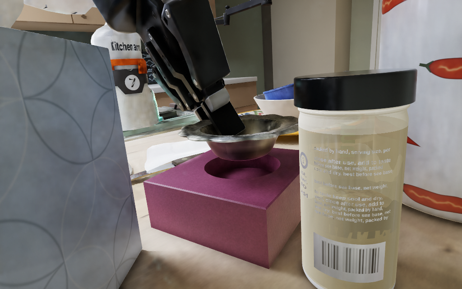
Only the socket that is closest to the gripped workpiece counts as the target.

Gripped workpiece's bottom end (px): (243, 154)
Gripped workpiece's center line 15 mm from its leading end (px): (241, 135)
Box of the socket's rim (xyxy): [204, 152, 280, 179]
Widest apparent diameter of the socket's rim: 76 px
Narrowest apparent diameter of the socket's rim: 26 px
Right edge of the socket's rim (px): (279, 161)
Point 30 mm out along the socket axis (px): (239, 127)
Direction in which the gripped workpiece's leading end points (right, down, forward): [0.08, 0.96, 0.25]
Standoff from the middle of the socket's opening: 10.2 mm
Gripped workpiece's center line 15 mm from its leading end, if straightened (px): (241, 135)
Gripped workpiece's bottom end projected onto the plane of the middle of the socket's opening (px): (243, 166)
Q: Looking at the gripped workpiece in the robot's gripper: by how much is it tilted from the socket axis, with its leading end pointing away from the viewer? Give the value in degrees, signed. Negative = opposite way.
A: -1
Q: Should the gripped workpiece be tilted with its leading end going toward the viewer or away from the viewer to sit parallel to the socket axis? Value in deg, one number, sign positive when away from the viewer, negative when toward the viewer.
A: 1
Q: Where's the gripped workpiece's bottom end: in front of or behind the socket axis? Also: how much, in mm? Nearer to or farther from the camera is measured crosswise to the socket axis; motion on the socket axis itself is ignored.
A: Hard to tell from this view: somewhere between 10.0 mm in front and 1.0 mm behind. I'd look again from closer, or from another side.
